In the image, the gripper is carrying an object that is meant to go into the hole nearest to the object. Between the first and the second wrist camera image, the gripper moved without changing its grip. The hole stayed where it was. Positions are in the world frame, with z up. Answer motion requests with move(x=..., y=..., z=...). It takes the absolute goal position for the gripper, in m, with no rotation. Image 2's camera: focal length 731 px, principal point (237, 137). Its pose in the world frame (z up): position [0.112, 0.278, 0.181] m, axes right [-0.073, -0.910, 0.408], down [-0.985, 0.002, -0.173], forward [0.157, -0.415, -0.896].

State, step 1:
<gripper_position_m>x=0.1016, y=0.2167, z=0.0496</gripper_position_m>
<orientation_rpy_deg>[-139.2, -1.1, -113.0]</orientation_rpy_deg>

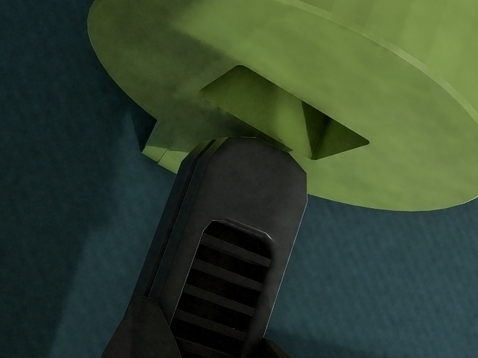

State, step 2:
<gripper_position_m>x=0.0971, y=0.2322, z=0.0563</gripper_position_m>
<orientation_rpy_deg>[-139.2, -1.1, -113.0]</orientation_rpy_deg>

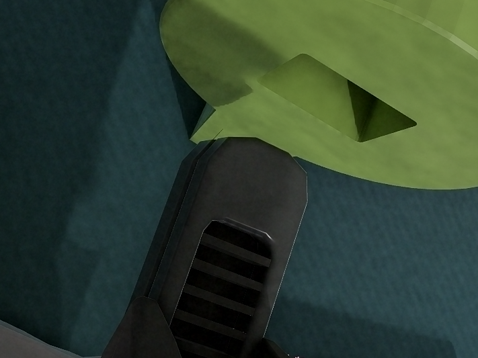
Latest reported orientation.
[-139.2, -1.1, -113.0]
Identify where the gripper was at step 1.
x=0.1016, y=0.2167, z=0.0496
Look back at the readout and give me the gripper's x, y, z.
x=0.0971, y=0.2322, z=0.0563
